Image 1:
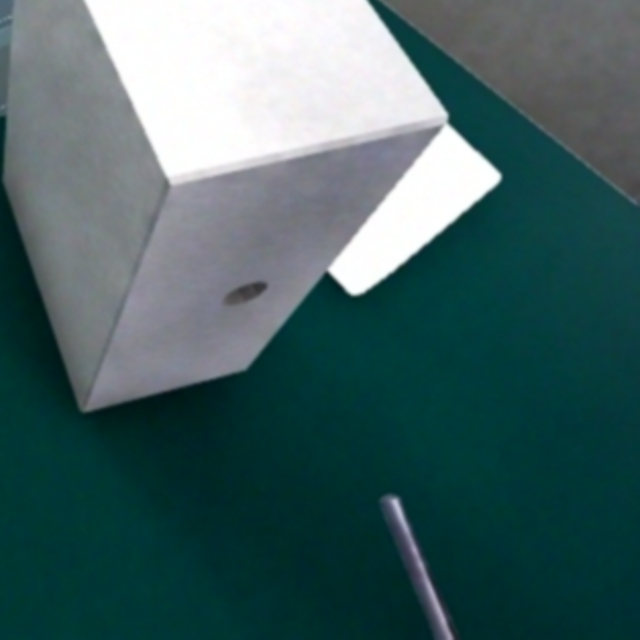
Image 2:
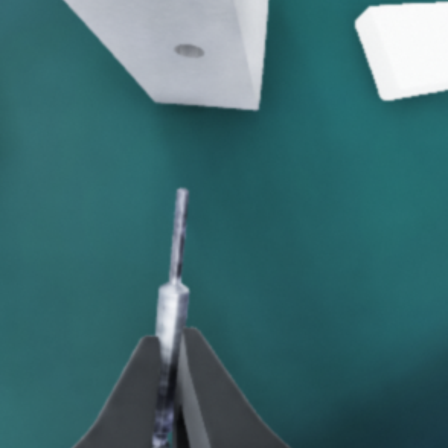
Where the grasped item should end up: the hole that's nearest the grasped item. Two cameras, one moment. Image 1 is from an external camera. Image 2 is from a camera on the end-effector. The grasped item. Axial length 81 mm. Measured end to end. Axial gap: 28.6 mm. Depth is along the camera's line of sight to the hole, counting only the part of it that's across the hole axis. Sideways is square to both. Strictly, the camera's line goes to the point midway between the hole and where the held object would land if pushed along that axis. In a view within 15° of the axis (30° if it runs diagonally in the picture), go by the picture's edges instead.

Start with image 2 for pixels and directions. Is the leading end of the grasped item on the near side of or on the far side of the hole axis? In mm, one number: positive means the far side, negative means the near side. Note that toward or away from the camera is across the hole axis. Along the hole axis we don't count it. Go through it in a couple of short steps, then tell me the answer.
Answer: Image 2: leading end at (183, 188), hole at (189, 51)
Image 1: leading end at (387, 495), hole at (244, 294)
Let g be the gap along the axis, d the offset away from image 2's camera, and s the offset to the right in image 2
s ≈ 2.7 mm
In image 2 it looks 24.5 mm out along the axis: 0.91 g + 0.41 d - 0.01 s = 24.5
In image 1 it looks 4.6 mm across the axis (right is positive): -0.66 d + 0.75 s = 4.6
Solving: g = 28.7 mm, d = -3.9 mm
So: -3.9
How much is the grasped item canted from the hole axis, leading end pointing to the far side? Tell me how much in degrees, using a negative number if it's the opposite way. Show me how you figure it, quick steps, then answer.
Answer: If it were straight, the grasped item would be seen about 83° from end-on
It's seen about 94° from end-on
Its back end leans 94 - 83 = 11° to the far side, so its leading end points to the near side
So: -11
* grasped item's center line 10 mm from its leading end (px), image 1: (426, 588)
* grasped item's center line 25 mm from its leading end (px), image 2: (171, 318)
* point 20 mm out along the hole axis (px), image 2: (175, 144)
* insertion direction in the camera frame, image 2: [0.16, -0.98, 0.09]
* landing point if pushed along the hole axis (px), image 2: (204, 45)
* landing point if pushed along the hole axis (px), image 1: (276, 277)
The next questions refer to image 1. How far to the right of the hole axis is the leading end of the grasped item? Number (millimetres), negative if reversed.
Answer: 4.6
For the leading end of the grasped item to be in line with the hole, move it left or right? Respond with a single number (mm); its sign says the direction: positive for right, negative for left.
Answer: -4.6
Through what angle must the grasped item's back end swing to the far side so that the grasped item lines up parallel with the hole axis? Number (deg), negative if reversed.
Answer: -11
